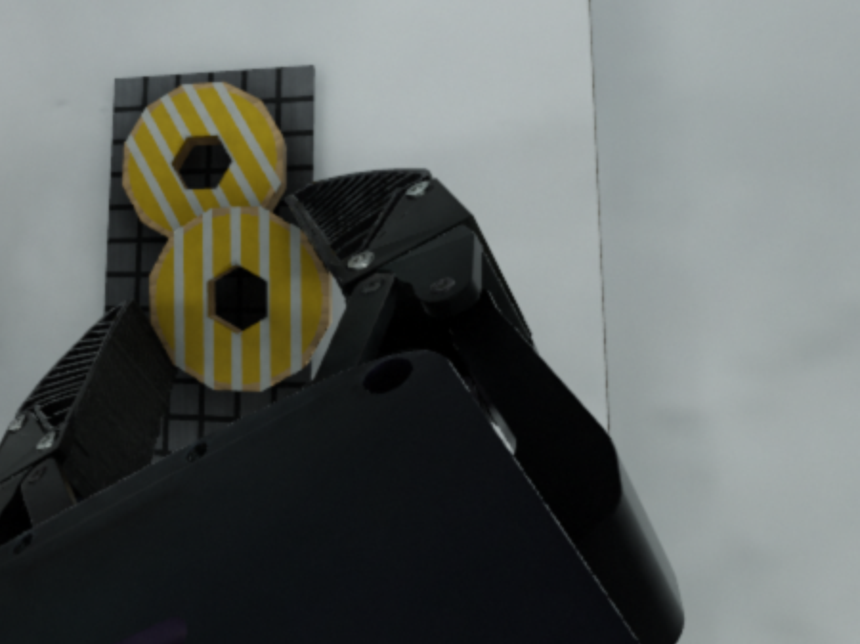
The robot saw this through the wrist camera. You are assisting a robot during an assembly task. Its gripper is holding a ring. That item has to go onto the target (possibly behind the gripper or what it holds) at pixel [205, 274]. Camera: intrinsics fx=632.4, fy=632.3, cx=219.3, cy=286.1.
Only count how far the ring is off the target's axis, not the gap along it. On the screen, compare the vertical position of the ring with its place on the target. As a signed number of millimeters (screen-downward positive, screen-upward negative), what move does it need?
-10 mm

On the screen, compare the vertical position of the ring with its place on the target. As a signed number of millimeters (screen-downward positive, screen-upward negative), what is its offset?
+10 mm

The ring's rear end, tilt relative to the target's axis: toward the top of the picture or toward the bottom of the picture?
Down

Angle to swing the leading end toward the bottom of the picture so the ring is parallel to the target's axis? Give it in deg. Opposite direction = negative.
8

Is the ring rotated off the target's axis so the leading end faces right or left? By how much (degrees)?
Right, 2°
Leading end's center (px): x=243, y=297
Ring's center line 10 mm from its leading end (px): x=236, y=299
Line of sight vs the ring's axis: 12°
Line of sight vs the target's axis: 15°
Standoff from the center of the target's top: 15 mm
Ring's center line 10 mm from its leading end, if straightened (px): x=238, y=294
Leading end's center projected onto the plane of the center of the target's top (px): x=251, y=301
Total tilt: 8°
